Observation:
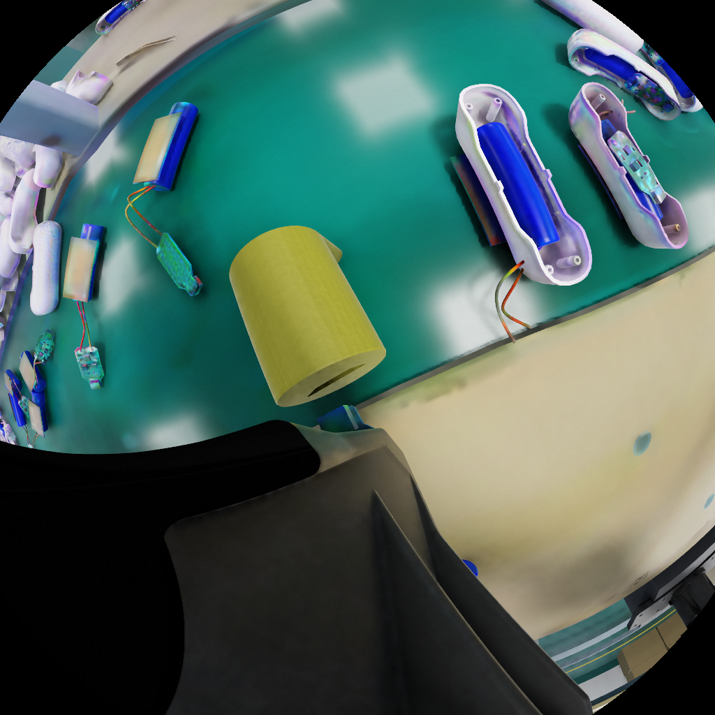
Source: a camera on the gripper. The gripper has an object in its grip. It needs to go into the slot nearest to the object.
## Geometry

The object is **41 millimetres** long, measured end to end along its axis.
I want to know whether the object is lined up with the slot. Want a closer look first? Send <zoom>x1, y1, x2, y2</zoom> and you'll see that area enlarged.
<zoom>230, 280, 410, 460</zoom>
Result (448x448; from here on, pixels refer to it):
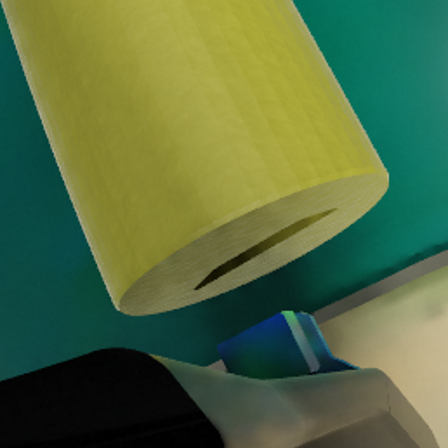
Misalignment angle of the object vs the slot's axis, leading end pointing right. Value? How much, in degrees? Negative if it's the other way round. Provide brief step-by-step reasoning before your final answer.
Leading end at (255, 327)
10 mm back along its center line: (294, 407)
If it were straight, that would be at (295, 407)
The difference has a component of 0.1 px left
At about 9.04 px/mm, that's 0.1 / 9.04 = 0.0 mm
Its tail end leans asin(0.0 / 10) = 0° that way
=> 0
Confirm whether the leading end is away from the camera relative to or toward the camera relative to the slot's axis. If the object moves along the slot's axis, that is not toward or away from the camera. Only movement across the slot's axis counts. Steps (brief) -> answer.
Leading end at (255, 327), slot at (256, 250)
Gap along the axis ≈ 9.3 mm
Pushed straight in, it lands at (220, 254)
Its miss has a component of 12.2 px toward the camera
Scale that way ≈ 1.8 px/mm
Offset = 12.2 / 1.8 = 6.8 mm
=> toward
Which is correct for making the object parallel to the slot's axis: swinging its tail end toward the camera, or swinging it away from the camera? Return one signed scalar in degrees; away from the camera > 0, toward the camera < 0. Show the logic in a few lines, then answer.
If it were straight, the object would be seen about 84° from end-on
It's seen about 85° from end-on
Its tail end leans 85 - 84 = 1° away from the camera, so its leading end points toward the camera
=> -1
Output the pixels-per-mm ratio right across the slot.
8.1
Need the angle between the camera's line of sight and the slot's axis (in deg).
78°
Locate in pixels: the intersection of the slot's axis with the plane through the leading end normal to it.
(289, 317)
